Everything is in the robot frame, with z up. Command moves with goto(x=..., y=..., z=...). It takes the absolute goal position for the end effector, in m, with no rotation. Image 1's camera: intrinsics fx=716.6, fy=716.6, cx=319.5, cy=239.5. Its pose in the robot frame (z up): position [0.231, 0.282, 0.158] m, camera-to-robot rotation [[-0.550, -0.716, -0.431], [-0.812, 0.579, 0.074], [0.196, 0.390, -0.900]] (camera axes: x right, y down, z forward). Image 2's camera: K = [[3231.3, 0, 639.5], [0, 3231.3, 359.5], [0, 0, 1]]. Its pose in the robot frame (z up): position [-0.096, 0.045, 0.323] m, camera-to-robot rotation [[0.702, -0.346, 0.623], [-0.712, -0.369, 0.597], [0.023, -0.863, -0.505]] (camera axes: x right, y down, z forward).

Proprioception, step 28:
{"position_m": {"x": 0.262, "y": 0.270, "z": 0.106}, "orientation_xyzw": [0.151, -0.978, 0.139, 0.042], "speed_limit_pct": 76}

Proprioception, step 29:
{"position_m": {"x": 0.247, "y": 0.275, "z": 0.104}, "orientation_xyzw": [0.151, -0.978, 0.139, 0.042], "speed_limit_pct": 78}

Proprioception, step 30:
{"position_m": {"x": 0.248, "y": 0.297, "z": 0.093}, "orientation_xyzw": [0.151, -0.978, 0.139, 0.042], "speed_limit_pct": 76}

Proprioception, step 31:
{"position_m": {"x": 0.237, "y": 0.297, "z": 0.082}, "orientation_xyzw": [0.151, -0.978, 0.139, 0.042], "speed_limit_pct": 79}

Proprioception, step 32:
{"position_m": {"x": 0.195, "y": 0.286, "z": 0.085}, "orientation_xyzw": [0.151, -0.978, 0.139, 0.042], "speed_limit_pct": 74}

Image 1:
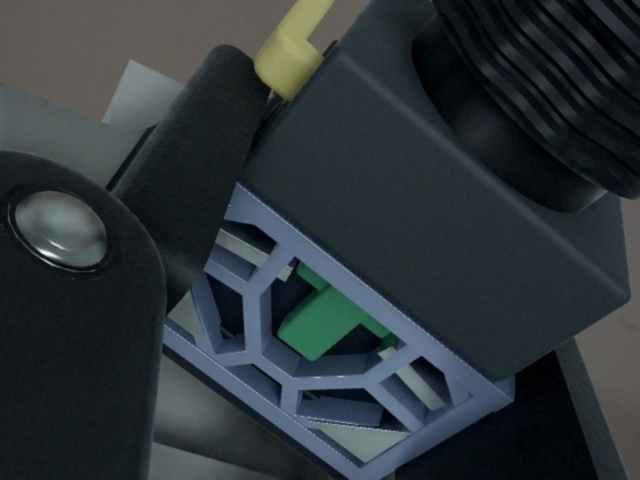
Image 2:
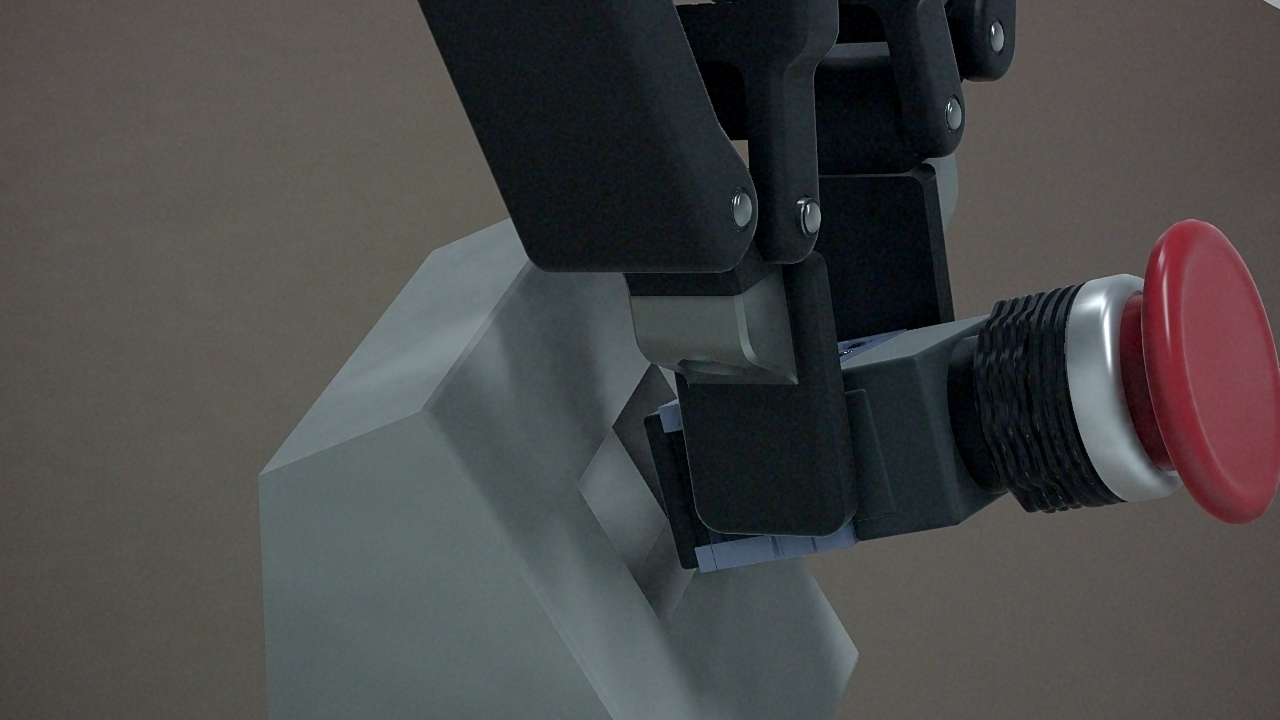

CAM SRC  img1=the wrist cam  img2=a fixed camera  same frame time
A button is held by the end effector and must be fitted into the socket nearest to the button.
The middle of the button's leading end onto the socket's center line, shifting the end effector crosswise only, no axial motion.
goto(x=0.195, y=0.286, z=0.085)
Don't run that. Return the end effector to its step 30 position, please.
goto(x=0.248, y=0.297, z=0.093)
